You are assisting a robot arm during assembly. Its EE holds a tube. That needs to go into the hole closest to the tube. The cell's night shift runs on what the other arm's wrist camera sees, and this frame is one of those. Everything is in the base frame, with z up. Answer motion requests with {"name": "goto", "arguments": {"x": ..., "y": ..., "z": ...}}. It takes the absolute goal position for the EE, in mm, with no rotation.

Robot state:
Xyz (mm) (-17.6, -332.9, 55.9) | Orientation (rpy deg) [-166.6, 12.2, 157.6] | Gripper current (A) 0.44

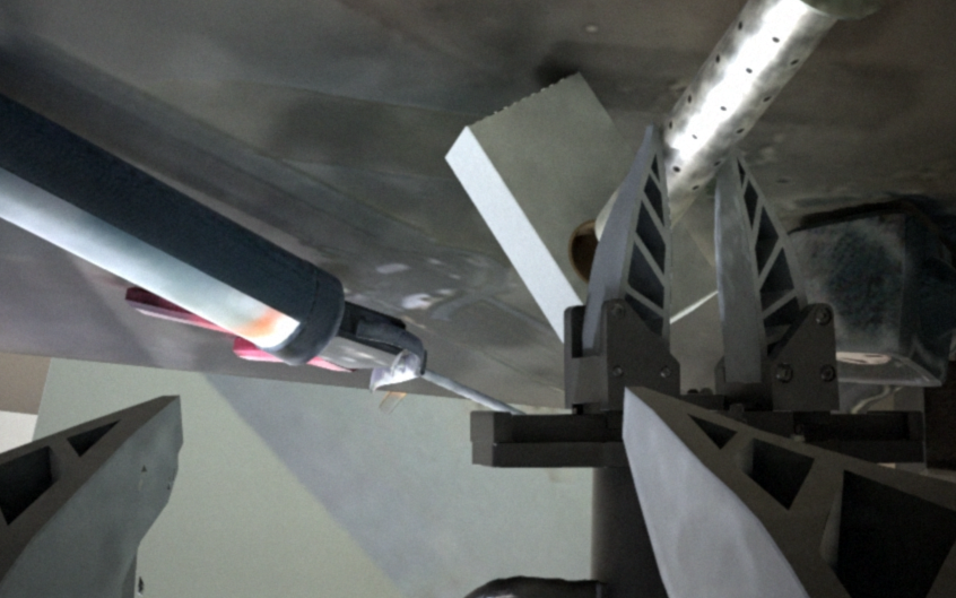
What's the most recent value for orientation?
[-166.6, 12.2, 157.6]

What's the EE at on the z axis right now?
55.9

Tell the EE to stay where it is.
{"name": "goto", "arguments": {"x": -17.6, "y": -332.9, "z": 55.9}}
